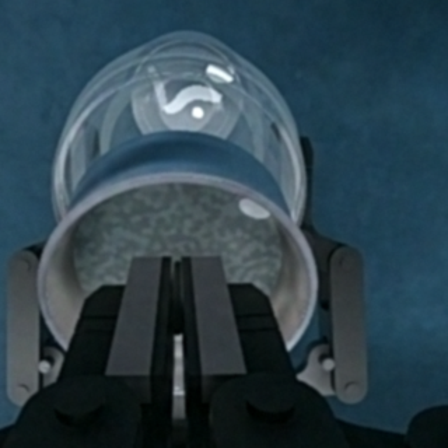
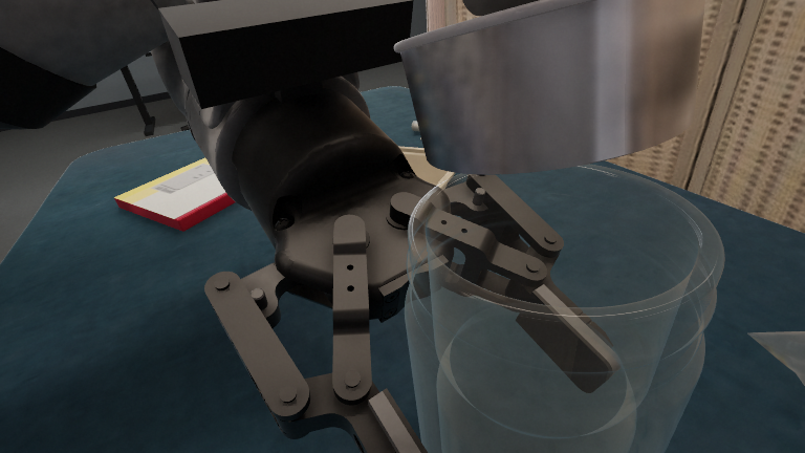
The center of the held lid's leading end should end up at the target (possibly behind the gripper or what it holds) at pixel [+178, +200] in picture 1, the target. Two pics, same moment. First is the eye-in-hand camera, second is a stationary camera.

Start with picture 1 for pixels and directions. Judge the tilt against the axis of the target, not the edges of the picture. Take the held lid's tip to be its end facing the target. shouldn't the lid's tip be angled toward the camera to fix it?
no
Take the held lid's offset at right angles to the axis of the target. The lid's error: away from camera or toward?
Away from the camera.
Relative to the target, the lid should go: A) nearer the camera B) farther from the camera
A
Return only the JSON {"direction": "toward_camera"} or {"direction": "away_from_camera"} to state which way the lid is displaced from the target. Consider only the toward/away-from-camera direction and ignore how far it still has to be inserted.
{"direction": "away_from_camera"}
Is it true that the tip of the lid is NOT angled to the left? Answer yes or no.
no
